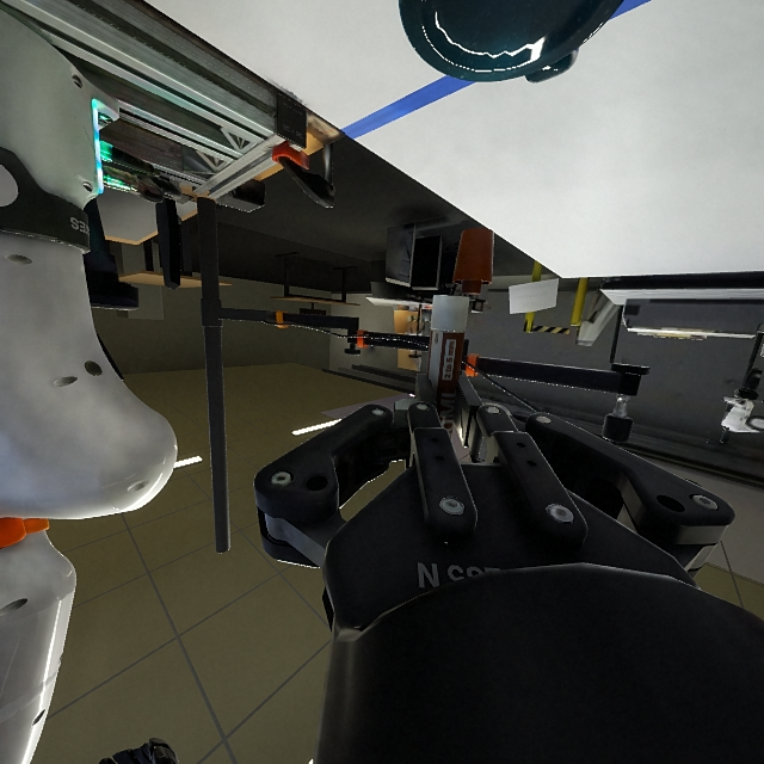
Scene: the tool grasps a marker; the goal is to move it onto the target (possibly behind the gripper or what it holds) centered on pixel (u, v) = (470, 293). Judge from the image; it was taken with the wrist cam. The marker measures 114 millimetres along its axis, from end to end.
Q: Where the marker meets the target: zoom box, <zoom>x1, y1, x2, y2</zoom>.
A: <zoom>400, 240, 520, 360</zoom>
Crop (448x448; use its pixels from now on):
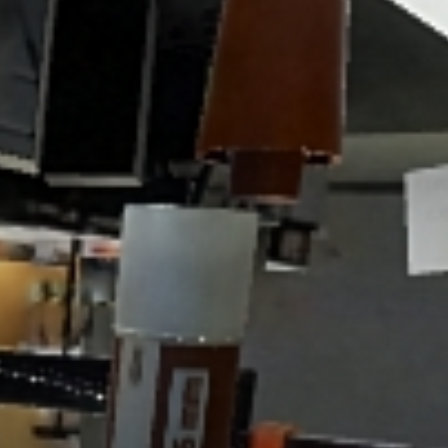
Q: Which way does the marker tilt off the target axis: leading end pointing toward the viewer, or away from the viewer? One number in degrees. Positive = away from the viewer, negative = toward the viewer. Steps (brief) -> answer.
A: If it were straight, the marker would be seen about 85° from end-on
It's seen about 90° from end-on
Its back end leans 90 - 85 = 5° away from the viewer, so its leading end points toward the viewer
Answer: -5
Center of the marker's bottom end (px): (191, 207)
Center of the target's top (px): (262, 199)
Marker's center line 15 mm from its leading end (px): (179, 320)
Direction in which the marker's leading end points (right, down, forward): [0.05, -0.96, -0.27]
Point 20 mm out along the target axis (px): (244, 352)
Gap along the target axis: 1.4 mm
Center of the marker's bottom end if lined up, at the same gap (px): (261, 210)
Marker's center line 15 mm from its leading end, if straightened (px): (179, 320)
